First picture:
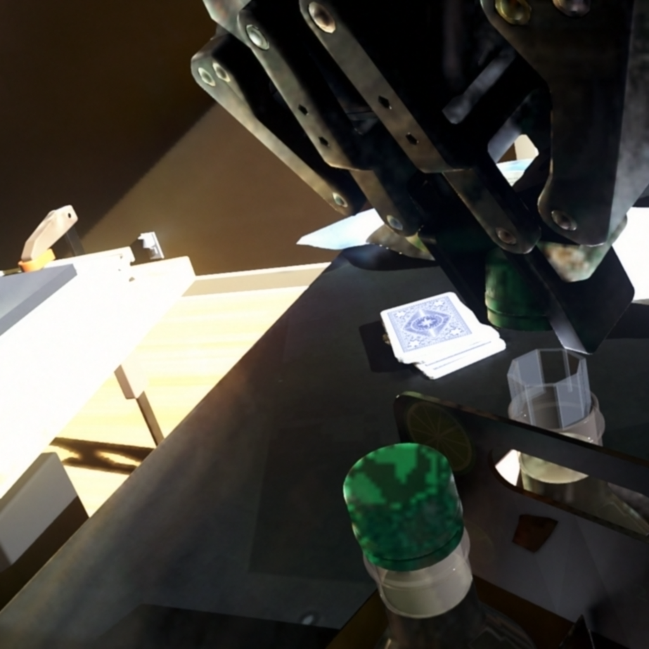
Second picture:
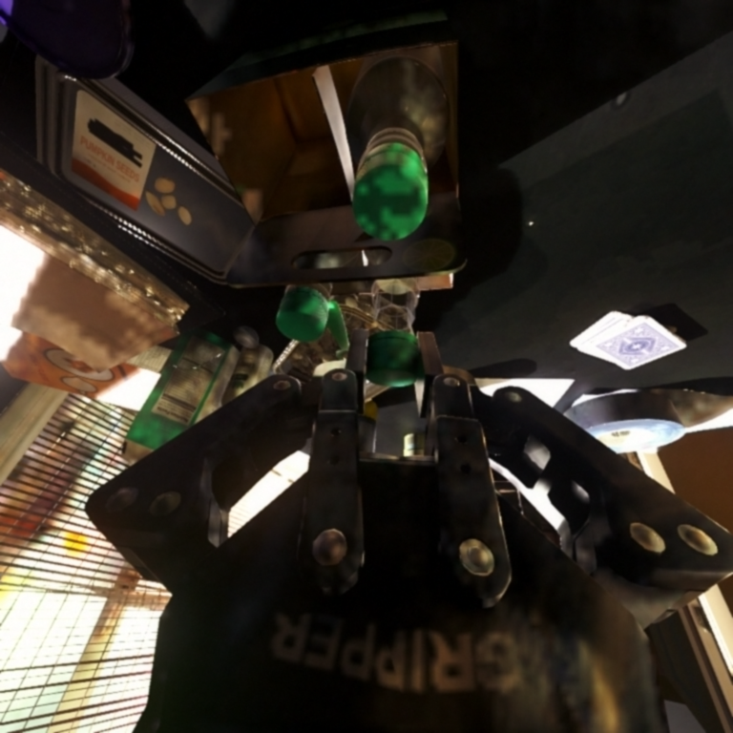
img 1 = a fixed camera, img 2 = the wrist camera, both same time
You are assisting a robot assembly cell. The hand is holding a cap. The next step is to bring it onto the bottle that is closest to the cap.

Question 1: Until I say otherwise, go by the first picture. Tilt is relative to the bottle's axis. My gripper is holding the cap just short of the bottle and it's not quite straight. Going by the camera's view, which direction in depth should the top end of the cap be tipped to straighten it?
Toward the camera
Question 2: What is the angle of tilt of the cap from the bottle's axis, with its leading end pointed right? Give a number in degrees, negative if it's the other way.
-7
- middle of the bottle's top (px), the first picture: (546, 366)
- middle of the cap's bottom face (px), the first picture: (537, 316)
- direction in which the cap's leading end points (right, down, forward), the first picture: [0.11, 0.95, 0.29]
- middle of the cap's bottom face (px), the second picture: (392, 343)
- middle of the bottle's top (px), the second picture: (393, 319)
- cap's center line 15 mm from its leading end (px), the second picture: (391, 373)
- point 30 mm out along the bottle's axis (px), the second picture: (390, 369)
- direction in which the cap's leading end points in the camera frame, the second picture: [0.06, -0.92, 0.38]
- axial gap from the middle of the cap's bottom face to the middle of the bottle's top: 15.3 mm
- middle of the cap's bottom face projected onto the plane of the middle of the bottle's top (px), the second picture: (394, 319)
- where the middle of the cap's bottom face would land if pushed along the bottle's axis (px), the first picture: (545, 366)
